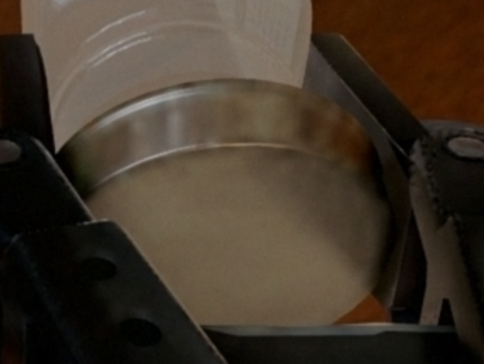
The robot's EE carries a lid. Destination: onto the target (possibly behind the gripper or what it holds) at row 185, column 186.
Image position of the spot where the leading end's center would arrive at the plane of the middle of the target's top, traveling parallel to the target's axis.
(196, 172)

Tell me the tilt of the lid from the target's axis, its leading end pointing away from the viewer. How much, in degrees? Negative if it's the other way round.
-11

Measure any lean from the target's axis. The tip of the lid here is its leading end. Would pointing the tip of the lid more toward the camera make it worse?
Yes

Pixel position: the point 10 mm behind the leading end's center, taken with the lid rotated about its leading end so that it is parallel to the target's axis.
(219, 248)

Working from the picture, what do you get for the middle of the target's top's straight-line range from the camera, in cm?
15.1 cm

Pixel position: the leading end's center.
(204, 199)

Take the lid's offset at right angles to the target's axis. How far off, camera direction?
1.7 mm too close to the camera.

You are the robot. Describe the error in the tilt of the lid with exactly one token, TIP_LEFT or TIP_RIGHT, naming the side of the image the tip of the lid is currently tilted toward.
TIP_RIGHT

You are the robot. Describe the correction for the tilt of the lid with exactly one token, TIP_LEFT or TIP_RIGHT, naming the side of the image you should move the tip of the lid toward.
TIP_LEFT

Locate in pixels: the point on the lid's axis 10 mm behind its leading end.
(217, 260)
